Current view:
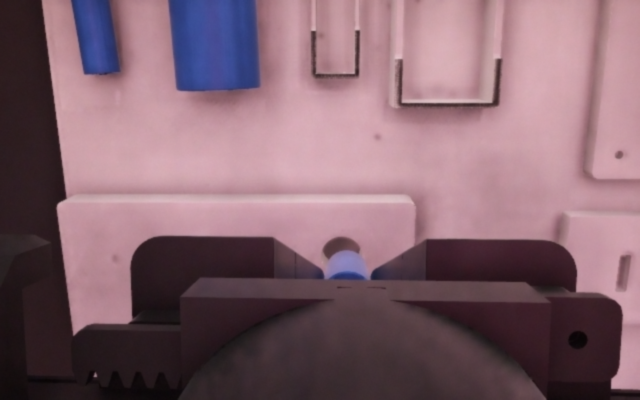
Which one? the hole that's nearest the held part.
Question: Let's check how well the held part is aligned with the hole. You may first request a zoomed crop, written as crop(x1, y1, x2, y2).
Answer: crop(270, 210, 400, 340)
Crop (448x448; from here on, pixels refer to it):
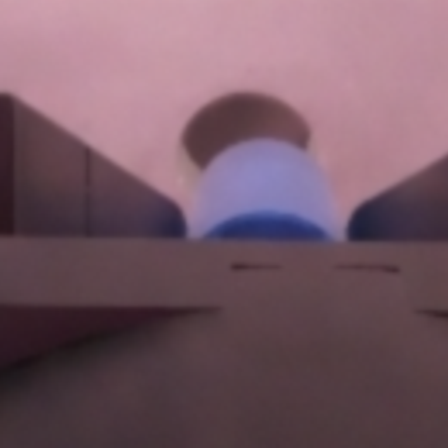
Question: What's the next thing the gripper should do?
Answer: Swing the held part's tail end 12.4 deg further from the camera, pivoting on its leading end. Shift the held part 0.002 m to the left and 0.001 m further from the camera. Then push it straight in.
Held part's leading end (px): (264, 209)
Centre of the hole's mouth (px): (246, 160)
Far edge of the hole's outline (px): (249, 226)
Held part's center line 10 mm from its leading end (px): (264, 224)
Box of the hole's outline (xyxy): [176, 93, 316, 225]
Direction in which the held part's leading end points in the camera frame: [0.04, -0.03, 1.00]
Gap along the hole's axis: 0.020 m
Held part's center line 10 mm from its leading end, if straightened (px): (266, 243)
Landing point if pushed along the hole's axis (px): (260, 148)
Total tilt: 12.4 deg
